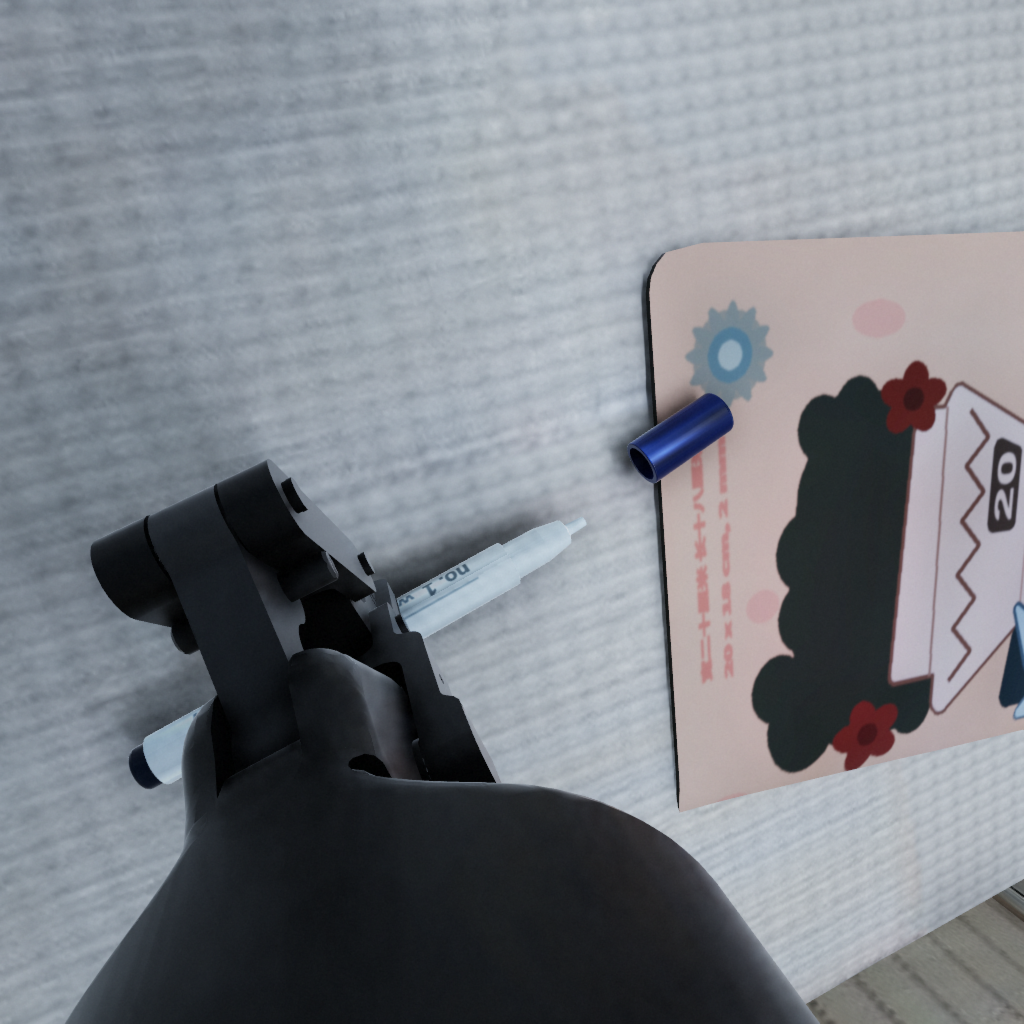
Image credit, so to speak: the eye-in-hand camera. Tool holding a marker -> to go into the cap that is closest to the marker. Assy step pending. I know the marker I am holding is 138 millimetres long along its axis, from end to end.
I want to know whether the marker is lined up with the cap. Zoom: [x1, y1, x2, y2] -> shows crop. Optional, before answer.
[480, 340, 750, 610]
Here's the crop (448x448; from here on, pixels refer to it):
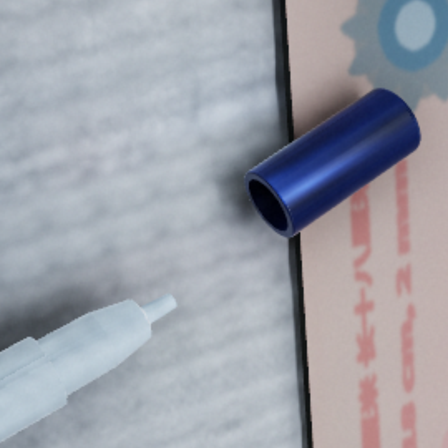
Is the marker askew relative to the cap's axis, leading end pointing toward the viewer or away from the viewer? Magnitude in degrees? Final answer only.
away, 4°
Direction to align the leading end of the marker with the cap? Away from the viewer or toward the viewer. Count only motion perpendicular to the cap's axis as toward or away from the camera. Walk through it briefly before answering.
Leading end at (172, 300), cap at (268, 205)
Gap along the axis ≈ 26.1 mm
Pushed straight in, it lands at (285, 222)
Its miss has a component of 4.7 px toward the viewer
Scale that way ≈ 1.86 px/mm
Offset = 4.7 / 1.86 = 2.5 mm
So: away
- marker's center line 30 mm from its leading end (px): (30, 380)
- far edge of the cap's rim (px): (259, 211)
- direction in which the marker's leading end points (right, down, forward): [0.86, -0.47, 0.21]
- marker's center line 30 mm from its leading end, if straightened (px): (36, 393)
